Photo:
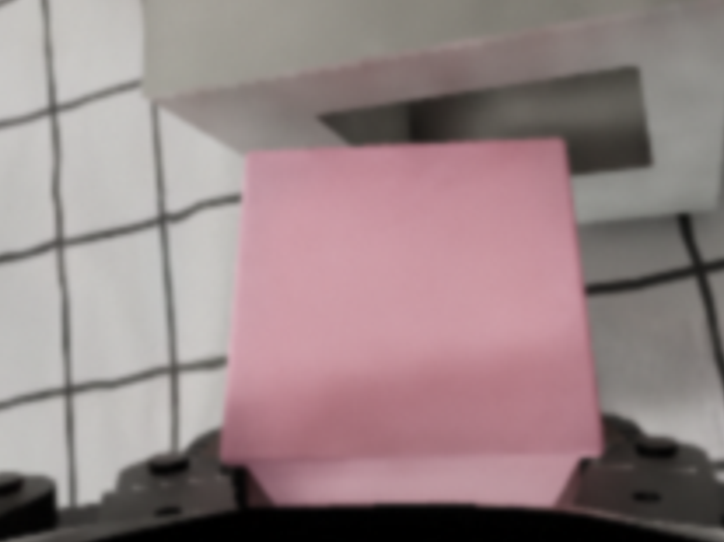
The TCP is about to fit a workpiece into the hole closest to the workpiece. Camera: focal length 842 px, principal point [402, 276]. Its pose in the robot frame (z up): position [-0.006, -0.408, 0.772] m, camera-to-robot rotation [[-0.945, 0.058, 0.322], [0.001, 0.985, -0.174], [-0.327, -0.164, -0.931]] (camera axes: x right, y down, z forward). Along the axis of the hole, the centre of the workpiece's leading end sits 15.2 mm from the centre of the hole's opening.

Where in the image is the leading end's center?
[409, 223]

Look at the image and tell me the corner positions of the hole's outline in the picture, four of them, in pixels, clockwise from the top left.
[312, 114], [638, 64], [654, 166], [411, 194]

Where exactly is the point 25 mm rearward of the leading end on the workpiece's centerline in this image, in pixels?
[412, 350]

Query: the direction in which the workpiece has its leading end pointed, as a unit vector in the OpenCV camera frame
[-0.02, -0.88, 0.47]

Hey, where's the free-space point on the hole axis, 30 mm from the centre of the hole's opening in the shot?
[508, 302]

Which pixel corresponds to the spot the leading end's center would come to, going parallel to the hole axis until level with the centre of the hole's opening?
[407, 144]

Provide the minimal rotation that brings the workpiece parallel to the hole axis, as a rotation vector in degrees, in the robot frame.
[-17, 0, -5]

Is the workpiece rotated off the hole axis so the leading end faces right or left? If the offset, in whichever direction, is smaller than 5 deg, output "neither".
neither

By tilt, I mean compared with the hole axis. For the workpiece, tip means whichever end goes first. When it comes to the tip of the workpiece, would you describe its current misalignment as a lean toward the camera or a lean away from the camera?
Away

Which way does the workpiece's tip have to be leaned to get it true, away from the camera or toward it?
Toward

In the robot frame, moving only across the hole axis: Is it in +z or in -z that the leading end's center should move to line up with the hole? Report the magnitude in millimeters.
6.2 mm -z

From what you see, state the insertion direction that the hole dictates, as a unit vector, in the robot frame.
[0.02, -1.00, 0.00]

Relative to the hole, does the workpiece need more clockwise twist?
No.

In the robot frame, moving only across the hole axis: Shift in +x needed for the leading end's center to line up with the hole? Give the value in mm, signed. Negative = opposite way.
-16.5
